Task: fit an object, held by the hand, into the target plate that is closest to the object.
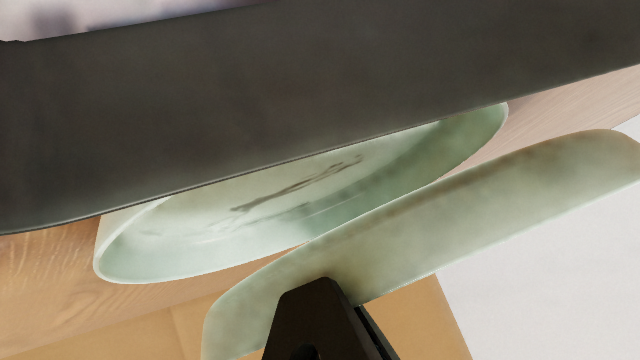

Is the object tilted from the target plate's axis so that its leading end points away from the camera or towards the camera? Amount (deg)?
0°
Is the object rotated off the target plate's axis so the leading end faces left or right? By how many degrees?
Left, 1°
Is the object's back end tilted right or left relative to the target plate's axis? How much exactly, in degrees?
Right, 1°
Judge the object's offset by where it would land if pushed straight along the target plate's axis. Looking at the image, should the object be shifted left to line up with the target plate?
Yes
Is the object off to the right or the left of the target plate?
It's off to the right.
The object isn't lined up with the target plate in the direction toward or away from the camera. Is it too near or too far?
Too near
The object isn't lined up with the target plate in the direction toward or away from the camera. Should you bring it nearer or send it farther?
Farther
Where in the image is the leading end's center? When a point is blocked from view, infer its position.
[400, 228]
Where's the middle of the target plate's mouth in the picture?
[312, 206]
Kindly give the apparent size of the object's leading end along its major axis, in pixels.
419 px
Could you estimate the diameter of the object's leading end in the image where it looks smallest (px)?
49 px
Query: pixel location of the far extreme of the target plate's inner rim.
[333, 230]
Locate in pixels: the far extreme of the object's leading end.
[396, 246]
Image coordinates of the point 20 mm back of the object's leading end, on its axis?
[421, 272]
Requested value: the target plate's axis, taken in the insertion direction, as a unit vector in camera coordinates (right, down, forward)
[-0.37, -0.89, 0.26]
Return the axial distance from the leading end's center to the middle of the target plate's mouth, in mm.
25.4 mm
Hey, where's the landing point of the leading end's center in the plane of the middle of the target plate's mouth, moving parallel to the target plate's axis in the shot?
[376, 174]
